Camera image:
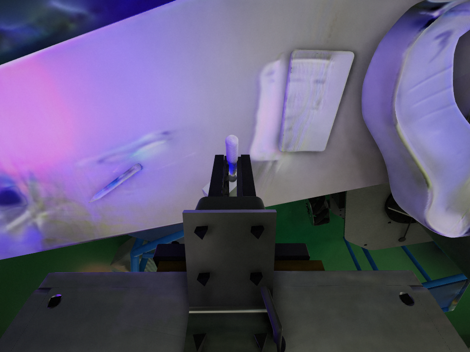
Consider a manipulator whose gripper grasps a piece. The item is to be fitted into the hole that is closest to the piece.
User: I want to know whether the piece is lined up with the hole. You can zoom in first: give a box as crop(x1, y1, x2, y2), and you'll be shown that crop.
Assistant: crop(180, 130, 280, 230)
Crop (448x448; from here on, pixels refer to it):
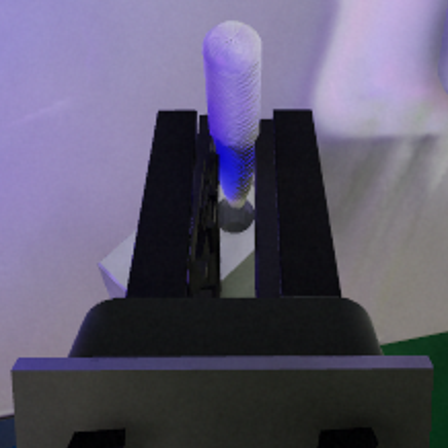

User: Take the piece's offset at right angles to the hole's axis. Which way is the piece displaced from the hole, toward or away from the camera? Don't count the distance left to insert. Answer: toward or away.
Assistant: toward

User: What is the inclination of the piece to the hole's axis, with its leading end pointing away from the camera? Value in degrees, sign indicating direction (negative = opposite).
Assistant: 3

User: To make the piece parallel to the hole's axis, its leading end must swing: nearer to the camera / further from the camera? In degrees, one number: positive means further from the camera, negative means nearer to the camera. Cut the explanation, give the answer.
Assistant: -3
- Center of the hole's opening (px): (234, 214)
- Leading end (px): (236, 201)
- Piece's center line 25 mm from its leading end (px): (235, 151)
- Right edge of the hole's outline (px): (254, 214)
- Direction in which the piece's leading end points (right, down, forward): [0.00, 0.34, 0.94]
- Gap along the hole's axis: 24.0 mm
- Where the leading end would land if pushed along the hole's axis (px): (236, 244)
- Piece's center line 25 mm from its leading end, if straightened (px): (237, 144)
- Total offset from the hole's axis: 7.2 mm
